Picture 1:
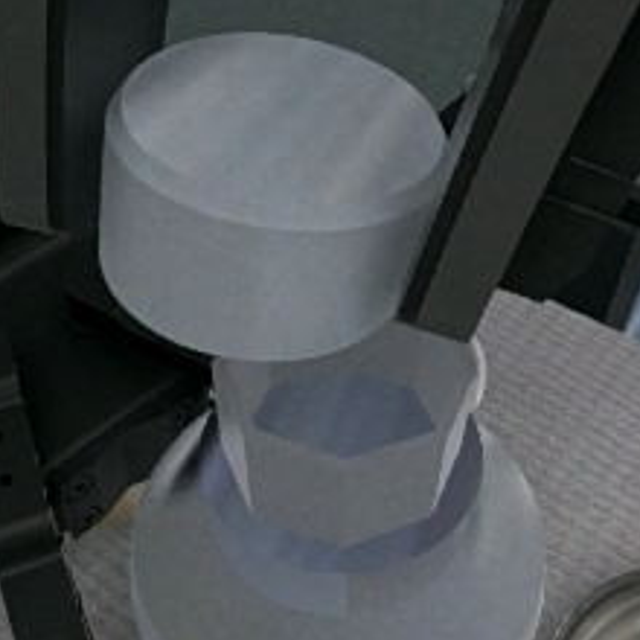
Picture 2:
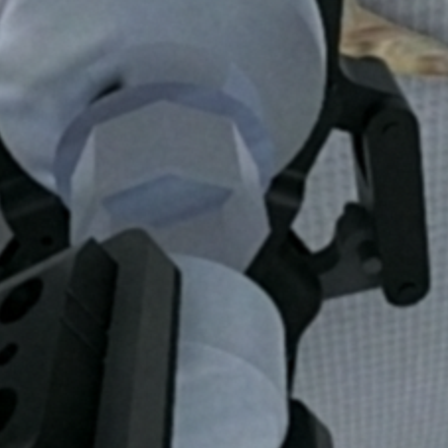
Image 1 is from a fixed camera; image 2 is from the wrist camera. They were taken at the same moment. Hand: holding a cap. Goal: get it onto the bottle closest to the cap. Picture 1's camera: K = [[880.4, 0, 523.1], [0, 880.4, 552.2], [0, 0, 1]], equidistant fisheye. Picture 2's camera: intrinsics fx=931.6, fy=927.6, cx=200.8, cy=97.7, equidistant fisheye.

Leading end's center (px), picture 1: (255, 247)
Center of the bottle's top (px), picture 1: (344, 362)
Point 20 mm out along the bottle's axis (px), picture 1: (355, 194)
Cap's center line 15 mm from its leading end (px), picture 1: (282, 122)
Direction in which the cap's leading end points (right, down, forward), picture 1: [-0.35, 0.50, 0.79]
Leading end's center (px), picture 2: (169, 338)
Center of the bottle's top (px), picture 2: (170, 239)
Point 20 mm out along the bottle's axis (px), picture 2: (181, 363)
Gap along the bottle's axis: 5.7 mm
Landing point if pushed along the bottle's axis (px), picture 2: (166, 306)
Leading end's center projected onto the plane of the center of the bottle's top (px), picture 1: (257, 289)

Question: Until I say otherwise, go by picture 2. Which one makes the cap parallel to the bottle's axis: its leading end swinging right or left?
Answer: Left

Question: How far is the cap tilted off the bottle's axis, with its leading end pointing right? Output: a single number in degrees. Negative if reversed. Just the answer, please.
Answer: 7

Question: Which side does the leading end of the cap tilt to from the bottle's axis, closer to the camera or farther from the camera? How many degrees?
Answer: Farther, 8°

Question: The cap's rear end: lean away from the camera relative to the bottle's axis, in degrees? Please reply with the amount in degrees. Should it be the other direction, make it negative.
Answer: -8

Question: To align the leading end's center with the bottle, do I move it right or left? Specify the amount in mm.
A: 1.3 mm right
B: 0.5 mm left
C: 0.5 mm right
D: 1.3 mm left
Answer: A

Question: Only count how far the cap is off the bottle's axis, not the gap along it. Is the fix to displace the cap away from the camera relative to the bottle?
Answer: No
